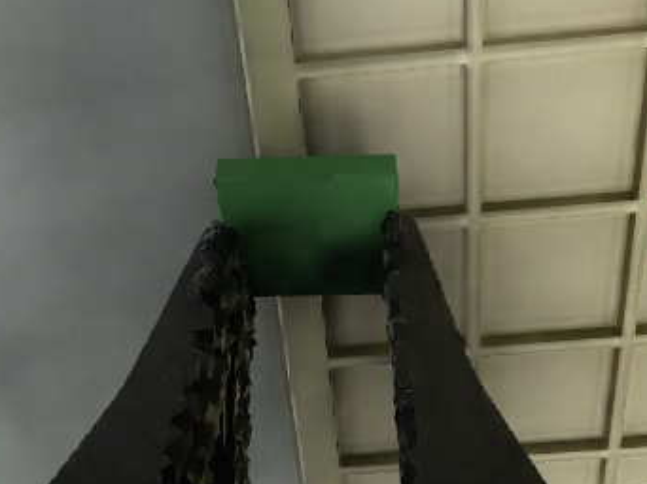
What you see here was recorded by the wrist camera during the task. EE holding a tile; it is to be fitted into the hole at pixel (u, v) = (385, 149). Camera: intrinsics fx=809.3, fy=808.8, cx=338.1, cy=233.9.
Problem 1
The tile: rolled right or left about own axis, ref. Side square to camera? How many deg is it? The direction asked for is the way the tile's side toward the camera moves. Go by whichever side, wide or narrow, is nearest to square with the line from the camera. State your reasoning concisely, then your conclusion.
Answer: Across its leading end, its midline runs from [229, 221] to [396, 217]
Square to the camera, that would run from [228, 214] to [396, 223]
So it's rolled about 6° left
Answer: 6° left

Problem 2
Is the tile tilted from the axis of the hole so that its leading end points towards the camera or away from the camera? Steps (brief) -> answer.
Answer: If it were straight, the tile would be seen about 29° from end-on
It's seen about 45° from end-on
Its back end leans 45 - 29 = 16° away from the camera, so its leading end points towards the camera
Answer: towards

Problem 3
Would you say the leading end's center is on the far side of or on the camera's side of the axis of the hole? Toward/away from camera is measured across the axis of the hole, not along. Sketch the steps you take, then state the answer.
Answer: Leading end at [312, 219], hole at [385, 149]
Gap along the axis ≈ 15.5 mm
Pushed straight in, it lands at [315, 175]
Its miss has a component of 23.6 px away from the camera
Scale that way ≈ 5.37 px/mm
Offset = 23.6 / 5.37 = 4.4 mm
Answer: far side

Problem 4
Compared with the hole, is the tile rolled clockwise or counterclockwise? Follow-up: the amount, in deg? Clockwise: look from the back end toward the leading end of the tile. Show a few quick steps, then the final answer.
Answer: Across its leading end, its midline runs from [229, 221] to [396, 217]
Matched to the hole, that would run from [229, 223] to [396, 214]
So it's rolled about 2° clockwise
Answer: 2° clockwise
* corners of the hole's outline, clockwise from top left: [294, 77], [467, 62], [468, 215], [311, 226]
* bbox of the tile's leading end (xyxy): [216, 152, 397, 276]
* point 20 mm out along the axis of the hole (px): [392, 205]
